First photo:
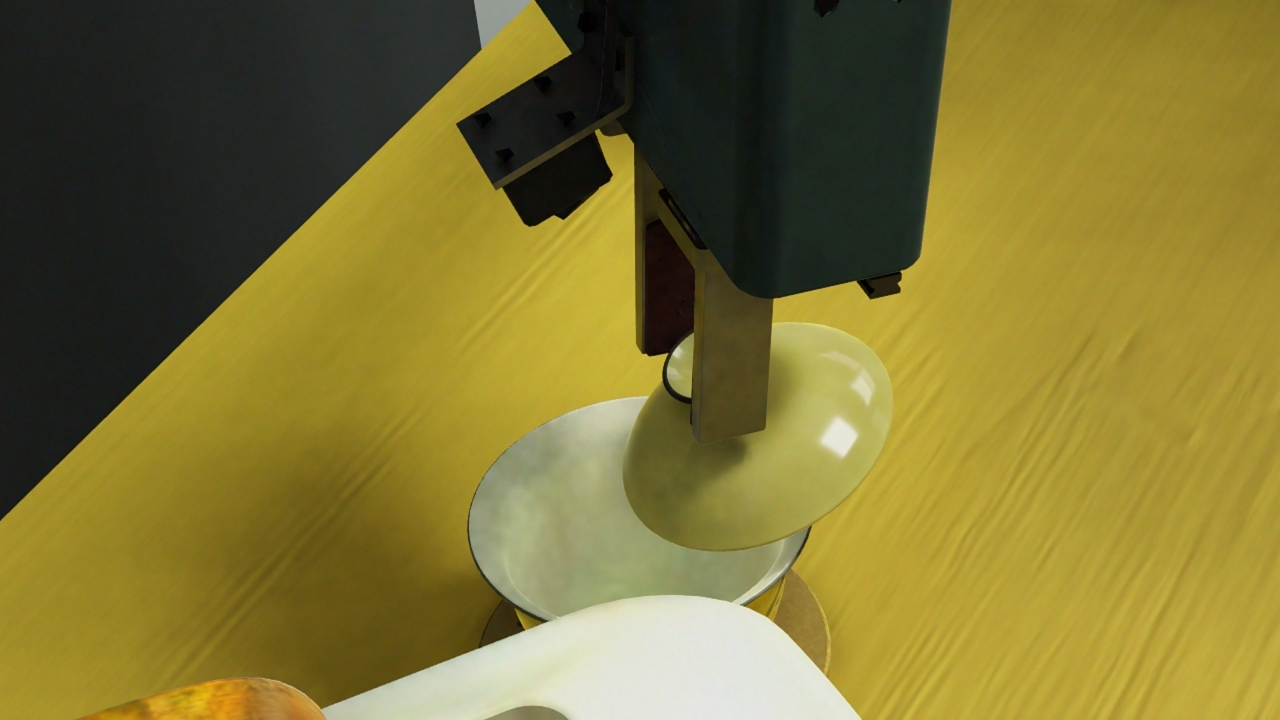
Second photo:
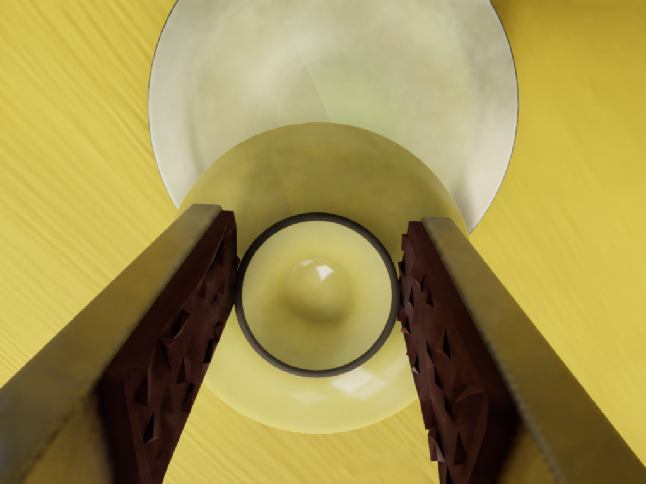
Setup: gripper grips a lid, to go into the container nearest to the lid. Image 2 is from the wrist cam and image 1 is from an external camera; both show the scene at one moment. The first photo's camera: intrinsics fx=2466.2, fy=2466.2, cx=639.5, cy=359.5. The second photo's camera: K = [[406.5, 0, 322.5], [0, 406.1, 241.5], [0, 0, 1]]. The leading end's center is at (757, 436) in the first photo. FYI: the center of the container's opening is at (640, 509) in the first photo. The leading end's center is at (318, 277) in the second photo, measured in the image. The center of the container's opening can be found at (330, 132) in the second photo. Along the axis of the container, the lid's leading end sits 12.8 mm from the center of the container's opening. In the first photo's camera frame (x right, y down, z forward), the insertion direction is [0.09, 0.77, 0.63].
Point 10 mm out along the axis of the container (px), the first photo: (636, 480)
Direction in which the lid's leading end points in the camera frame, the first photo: [0.39, 0.64, 0.66]
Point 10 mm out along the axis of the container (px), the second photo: (330, 135)
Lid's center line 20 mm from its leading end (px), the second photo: (317, 287)
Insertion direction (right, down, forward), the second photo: [0.02, -0.33, 0.95]
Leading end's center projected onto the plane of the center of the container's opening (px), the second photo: (320, 258)
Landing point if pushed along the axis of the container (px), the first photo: (760, 472)
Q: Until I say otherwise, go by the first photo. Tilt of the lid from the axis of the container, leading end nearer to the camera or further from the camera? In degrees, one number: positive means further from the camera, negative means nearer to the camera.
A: 5.4
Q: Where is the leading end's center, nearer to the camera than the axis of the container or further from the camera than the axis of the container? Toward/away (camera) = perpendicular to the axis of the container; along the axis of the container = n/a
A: Further
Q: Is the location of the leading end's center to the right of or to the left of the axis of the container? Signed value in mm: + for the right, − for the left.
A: 32
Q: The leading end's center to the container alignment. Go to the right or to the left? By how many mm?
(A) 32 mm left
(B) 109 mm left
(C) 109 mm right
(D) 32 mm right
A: A
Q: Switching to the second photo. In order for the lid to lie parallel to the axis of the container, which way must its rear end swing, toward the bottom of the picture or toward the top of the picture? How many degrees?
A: 18.5° down
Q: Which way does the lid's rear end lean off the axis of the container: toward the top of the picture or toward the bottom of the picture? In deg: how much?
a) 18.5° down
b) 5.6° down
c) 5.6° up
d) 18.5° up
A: d
